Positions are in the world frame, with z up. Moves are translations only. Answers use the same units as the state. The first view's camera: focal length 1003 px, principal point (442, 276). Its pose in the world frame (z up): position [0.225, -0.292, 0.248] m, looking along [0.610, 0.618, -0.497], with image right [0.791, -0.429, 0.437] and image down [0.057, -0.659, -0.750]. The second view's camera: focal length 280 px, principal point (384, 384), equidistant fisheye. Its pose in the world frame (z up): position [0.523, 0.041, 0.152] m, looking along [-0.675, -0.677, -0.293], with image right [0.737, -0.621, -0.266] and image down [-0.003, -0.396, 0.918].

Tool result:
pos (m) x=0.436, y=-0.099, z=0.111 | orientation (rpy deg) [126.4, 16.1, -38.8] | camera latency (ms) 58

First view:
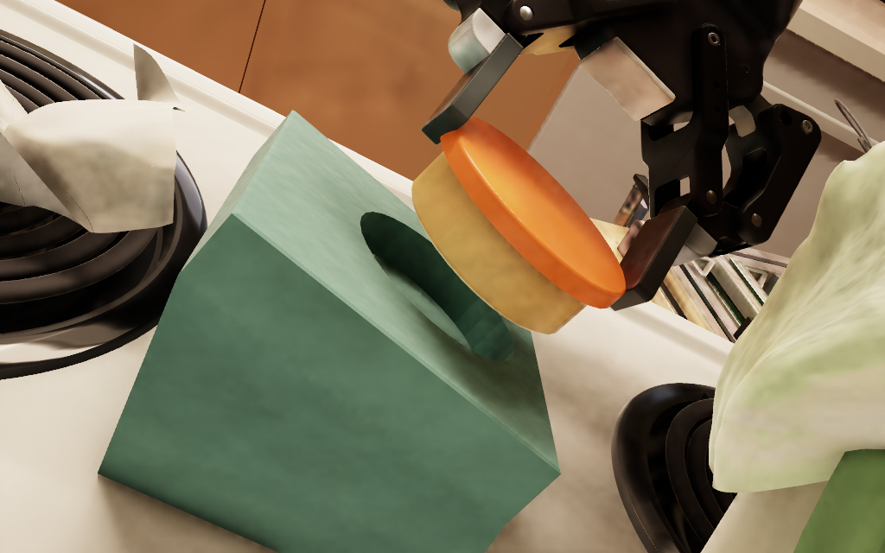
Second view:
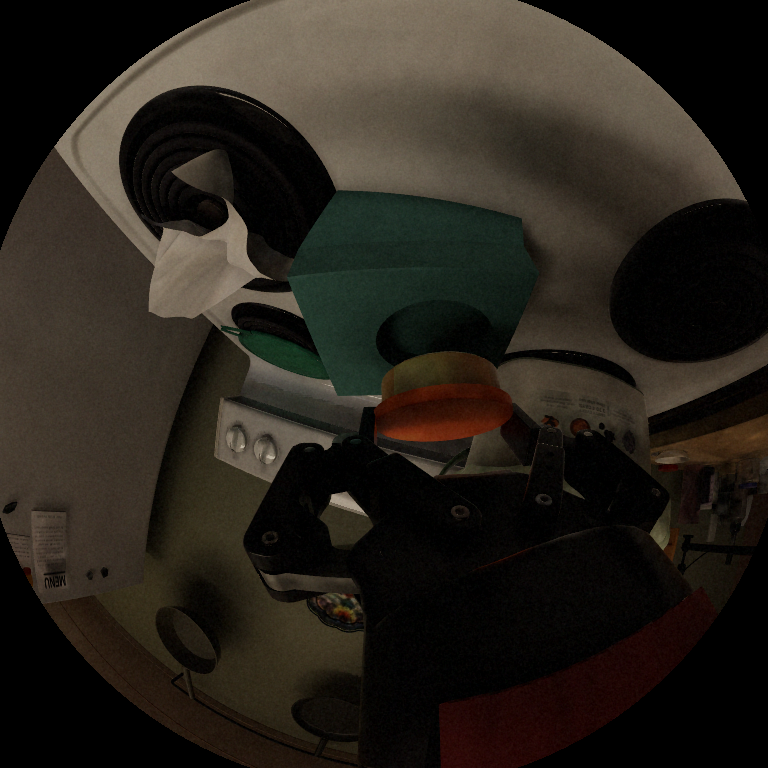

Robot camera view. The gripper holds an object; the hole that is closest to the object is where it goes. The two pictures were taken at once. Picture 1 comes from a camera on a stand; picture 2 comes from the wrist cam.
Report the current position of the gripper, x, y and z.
x=0.436, y=-0.099, z=0.111

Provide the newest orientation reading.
[126.4, 16.1, -38.8]
